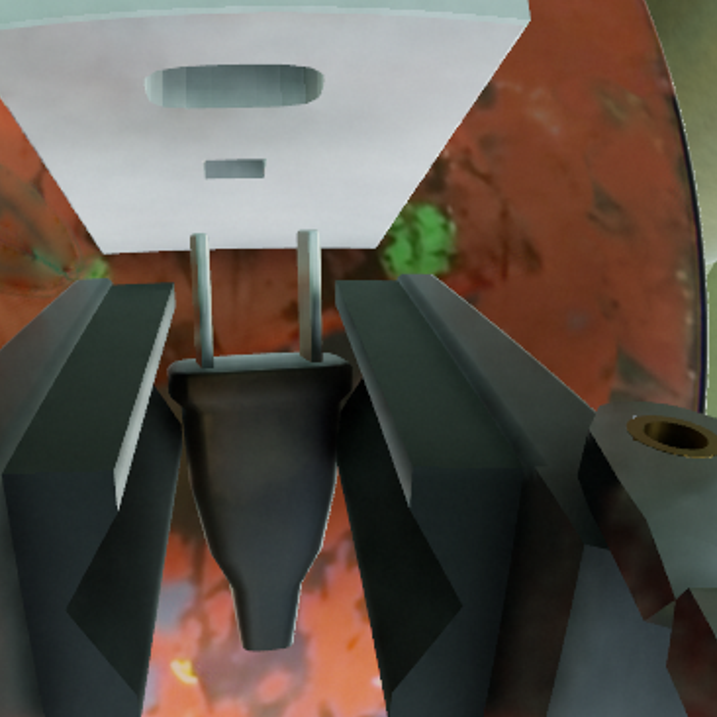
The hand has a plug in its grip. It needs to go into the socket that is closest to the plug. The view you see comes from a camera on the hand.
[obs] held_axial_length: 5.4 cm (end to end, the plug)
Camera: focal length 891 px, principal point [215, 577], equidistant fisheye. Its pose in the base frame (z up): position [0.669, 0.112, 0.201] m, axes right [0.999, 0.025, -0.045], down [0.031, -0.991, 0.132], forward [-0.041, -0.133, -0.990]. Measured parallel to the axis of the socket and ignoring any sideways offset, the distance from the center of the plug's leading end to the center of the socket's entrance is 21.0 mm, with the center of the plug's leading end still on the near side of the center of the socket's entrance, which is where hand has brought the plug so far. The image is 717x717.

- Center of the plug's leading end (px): [253, 230]
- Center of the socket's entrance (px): [234, 87]
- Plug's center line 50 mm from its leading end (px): [265, 615]
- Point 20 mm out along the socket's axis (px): [238, 232]
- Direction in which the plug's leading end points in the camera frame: [-0.04, -0.92, -0.38]
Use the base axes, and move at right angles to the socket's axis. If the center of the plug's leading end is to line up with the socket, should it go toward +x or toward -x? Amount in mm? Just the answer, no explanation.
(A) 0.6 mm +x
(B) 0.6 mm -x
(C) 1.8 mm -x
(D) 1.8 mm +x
C
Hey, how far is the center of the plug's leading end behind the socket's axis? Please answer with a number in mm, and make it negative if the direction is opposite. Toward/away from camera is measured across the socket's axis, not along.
-4.4
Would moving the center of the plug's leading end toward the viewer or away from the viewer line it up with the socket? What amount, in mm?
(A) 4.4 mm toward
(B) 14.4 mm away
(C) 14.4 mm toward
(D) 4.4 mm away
D
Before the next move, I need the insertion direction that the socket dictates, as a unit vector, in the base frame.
[-0.05, 1.00, 0.00]
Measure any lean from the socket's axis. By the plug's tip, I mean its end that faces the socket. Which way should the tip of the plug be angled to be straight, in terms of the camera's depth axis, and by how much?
Away from the camera, 15°
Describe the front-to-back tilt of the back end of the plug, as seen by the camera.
Leaning away from the camera
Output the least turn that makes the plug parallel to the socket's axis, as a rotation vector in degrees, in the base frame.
[-15, -1, 0]
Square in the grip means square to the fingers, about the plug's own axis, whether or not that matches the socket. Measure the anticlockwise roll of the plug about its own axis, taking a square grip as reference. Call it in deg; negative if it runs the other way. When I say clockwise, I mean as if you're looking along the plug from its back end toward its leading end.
-10
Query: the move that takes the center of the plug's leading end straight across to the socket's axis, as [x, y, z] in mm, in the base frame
[-1.8, -0.1, -4.4]
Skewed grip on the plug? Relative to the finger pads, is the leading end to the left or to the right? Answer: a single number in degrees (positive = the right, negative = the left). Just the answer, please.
-1
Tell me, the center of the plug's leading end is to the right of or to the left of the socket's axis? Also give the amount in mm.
Right, 1.8 mm
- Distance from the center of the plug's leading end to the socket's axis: 4.7 mm
